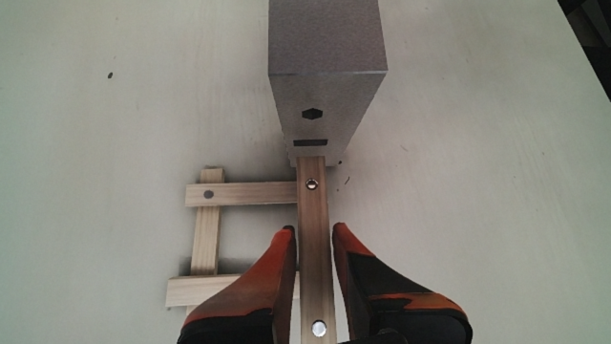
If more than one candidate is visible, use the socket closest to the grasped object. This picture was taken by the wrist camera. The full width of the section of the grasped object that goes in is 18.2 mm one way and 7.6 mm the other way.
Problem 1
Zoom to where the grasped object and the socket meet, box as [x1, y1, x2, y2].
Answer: [210, 100, 390, 280]
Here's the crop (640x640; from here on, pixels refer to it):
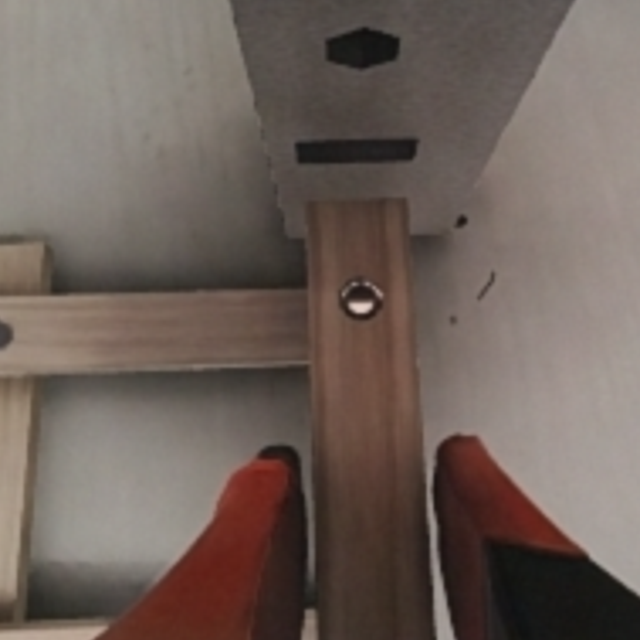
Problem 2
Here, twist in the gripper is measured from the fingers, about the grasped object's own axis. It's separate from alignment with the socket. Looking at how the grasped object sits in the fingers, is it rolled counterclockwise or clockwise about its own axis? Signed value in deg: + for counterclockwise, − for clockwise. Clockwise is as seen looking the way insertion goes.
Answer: -1.7
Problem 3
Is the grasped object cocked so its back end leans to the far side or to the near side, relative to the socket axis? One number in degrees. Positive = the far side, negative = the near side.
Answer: -1.7
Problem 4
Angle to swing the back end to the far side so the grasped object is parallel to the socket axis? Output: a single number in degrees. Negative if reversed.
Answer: 1.7
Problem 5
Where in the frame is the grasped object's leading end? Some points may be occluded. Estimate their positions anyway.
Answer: (355, 205)
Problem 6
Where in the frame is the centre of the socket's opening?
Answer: (356, 151)
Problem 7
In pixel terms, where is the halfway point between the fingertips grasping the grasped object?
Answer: (369, 491)
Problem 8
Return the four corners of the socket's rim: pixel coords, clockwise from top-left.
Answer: (294, 141), (419, 137), (413, 161), (297, 164)
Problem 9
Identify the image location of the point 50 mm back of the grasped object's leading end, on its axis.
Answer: (369, 496)
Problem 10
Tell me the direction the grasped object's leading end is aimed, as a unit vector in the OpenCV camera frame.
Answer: [-0.04, -0.96, 0.27]
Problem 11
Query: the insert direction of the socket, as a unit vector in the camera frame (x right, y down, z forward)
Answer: [-0.03, -0.97, 0.24]
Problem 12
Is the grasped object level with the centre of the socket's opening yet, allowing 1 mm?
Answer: No
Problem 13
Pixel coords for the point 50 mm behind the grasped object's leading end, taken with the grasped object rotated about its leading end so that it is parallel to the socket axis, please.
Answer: (367, 496)
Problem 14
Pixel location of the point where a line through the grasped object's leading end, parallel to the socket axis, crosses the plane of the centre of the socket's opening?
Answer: (354, 158)
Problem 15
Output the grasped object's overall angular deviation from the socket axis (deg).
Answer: 1.8 degrees
